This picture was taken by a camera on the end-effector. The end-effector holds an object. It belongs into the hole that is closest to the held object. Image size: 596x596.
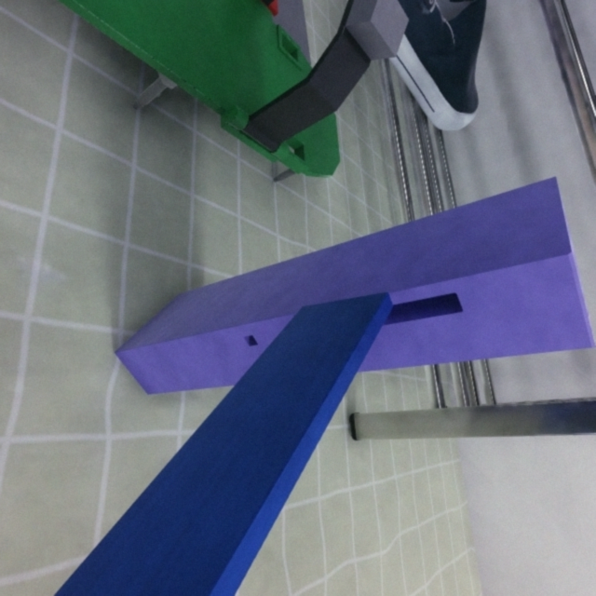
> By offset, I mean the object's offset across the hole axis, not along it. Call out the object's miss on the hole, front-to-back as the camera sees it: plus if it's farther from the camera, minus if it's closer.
-7 mm
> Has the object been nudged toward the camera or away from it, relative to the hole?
Toward it
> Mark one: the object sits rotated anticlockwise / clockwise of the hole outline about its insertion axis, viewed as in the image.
clockwise
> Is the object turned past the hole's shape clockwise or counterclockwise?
clockwise
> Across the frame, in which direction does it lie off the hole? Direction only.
left
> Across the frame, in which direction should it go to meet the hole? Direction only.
right
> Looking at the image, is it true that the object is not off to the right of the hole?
Yes
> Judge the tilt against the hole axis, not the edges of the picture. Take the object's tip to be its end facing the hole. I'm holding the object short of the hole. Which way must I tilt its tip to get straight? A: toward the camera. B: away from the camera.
A
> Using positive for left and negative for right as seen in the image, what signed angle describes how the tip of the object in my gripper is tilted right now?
-4.3°
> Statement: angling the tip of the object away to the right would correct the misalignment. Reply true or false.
false
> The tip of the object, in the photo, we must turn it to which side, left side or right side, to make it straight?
left
